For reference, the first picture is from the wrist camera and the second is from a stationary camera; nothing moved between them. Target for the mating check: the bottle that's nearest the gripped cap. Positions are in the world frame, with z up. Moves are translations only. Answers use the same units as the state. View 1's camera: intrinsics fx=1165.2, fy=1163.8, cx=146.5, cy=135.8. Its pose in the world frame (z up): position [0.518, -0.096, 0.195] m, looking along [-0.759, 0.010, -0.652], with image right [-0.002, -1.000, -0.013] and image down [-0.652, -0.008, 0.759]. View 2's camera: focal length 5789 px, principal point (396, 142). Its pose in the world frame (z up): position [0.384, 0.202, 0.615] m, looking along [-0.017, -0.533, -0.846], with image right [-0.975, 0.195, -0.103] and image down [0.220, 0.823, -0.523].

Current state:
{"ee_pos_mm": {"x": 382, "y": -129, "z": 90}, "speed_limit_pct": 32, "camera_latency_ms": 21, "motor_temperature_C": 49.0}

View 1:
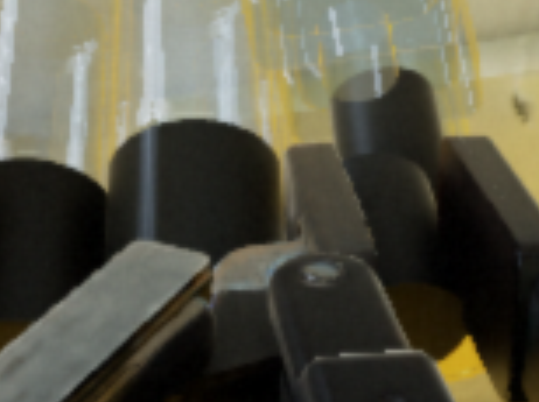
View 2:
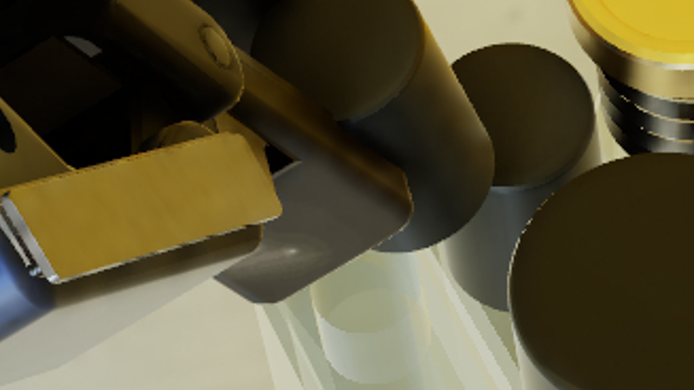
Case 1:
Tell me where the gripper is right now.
{"x": 382, "y": -129, "z": 90}
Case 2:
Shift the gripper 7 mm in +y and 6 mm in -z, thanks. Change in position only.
{"x": 0, "y": 7, "z": -6}
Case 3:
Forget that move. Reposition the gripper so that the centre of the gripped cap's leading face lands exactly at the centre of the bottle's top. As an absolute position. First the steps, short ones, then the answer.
Now at {"x": 382, "y": -129, "z": 90}
Move by {"x": 7, "y": 0, "z": -20}
x: 382 + 7 = 389
y: -129 + 0 = -129
z: 90 - 20 = 70
Answer: {"x": 389, "y": -129, "z": 70}
